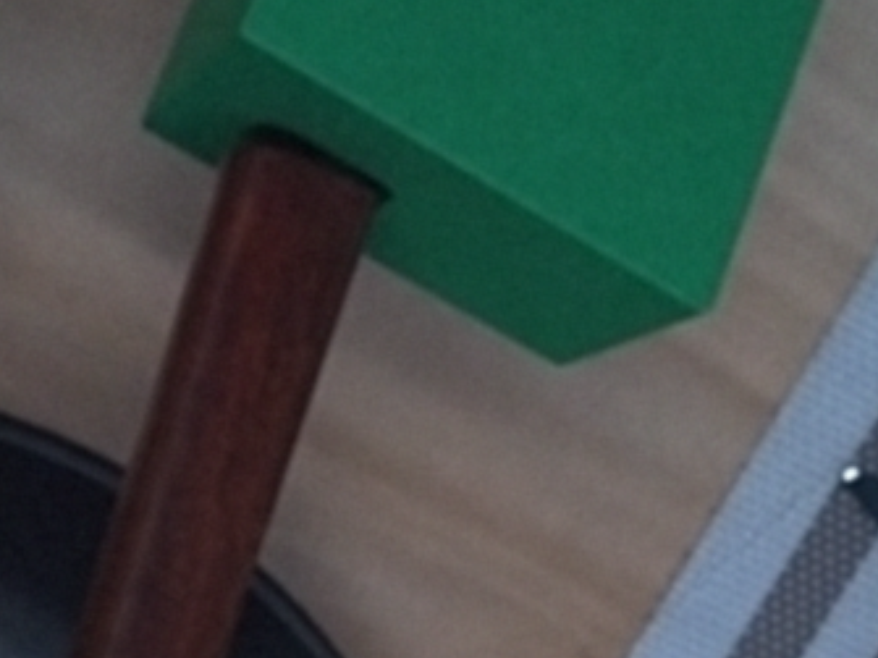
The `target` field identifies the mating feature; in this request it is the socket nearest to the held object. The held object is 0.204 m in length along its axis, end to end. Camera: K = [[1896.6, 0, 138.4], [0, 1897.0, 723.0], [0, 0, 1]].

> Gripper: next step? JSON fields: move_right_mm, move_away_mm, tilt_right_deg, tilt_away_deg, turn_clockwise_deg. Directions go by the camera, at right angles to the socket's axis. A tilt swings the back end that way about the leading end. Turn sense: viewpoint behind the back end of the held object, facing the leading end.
{"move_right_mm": 1.0, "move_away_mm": 1.8, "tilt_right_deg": -4, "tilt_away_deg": -4, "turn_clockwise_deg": 0}
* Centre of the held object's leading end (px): (300, 170)
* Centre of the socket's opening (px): (310, 170)
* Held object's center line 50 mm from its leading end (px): (161, 603)
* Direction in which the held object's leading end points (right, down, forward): [0.30, -0.95, 0.09]
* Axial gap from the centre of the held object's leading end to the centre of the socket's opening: 1.3 mm
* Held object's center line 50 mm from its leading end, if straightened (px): (134, 585)
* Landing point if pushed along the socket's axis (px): (304, 160)
